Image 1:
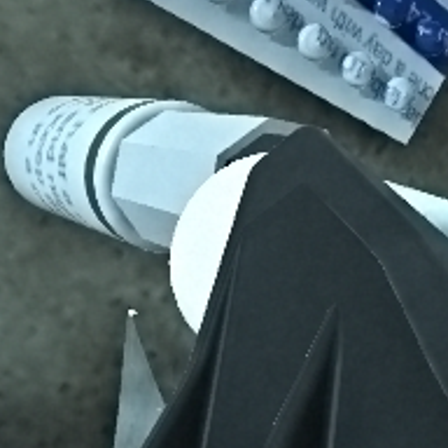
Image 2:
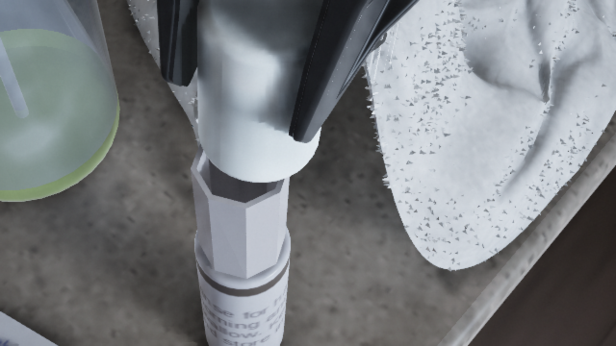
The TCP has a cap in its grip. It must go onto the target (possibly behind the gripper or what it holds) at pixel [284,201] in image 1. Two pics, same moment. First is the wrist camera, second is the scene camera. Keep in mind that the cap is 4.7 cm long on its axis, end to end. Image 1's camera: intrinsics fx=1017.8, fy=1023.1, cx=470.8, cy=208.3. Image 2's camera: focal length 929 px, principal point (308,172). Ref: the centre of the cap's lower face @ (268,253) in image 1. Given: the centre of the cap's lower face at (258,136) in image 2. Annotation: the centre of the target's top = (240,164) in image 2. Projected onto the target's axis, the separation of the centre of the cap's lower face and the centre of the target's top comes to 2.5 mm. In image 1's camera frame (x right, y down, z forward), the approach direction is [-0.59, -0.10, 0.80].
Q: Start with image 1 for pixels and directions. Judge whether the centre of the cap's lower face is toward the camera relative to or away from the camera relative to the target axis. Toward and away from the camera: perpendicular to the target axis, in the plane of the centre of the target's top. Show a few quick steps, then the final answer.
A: Image 1: leading end at (268,253), target at (284,201)
Image 2: leading end at (258,136), target at (240,164)
Let g be the gap along the axis, d the offset away from image 1's camera, and s the offset downward in image 1
s ≈ 7.9 mm
In image 1 it looks -0.7 mm out along the axis: 0.44 g + 0.89 d - 0.05 s = -0.7
In image 2 it looks 4.6 mm across the axis (right is positive): -0.92 d + 0.4 s = 4.6
Solving: g = 2.5 mm, d = -1.6 mm
Answer: toward

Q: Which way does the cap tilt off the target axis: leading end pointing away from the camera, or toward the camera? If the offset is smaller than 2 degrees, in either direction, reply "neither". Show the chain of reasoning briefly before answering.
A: If it were straight, the cap would be seen about 26° from end-on
It's seen about 26° from end-on
Its back end leans 26 - 26 = 0°
Answer: neither
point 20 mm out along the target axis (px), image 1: (352,215)
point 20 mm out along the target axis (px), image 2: (239,121)
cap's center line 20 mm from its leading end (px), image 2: (262,85)
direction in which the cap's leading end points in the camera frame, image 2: [-0.09, 0.55, 0.83]
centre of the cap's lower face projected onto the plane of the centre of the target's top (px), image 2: (258,141)
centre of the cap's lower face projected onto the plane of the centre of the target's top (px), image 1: (261,250)
